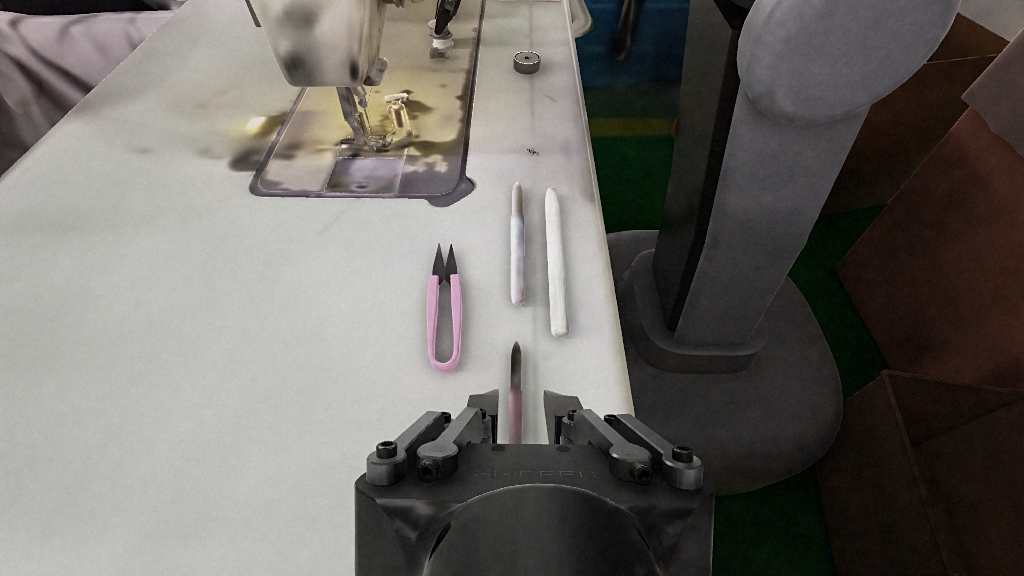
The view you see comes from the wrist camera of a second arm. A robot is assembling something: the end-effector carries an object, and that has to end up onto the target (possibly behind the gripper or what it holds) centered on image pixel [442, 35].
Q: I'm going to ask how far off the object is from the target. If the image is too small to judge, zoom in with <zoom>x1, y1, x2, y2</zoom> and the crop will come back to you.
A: <zoom>390, 0, 490, 100</zoom>
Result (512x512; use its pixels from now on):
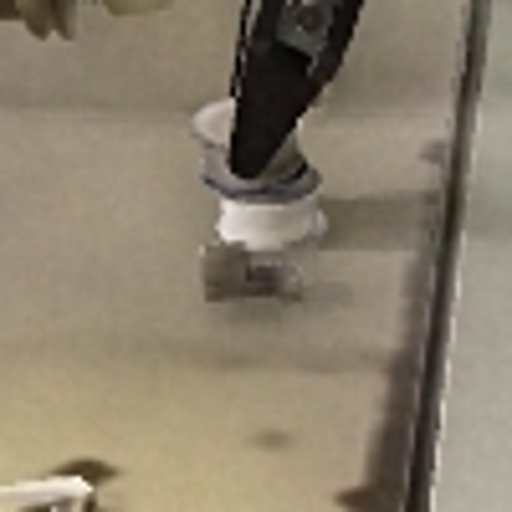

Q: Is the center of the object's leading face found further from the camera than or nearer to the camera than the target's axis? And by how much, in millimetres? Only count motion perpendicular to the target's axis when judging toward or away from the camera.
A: Unclear from this view: probably between 3 mm nearer and 8 mm further. I'd look again from closer, or from another side.

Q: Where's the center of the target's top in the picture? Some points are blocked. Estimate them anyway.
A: x=267, y=180

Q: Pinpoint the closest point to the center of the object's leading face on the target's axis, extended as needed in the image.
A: x=266, y=171

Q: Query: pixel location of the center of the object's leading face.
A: x=252, y=169

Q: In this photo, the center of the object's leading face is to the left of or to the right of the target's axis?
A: left

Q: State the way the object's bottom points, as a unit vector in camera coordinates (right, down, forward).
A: [0.01, 0.58, 0.82]

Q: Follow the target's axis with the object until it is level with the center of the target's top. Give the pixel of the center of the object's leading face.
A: x=253, y=178

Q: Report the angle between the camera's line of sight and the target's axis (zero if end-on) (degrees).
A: 66

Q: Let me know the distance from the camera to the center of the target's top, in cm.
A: 62.8 cm
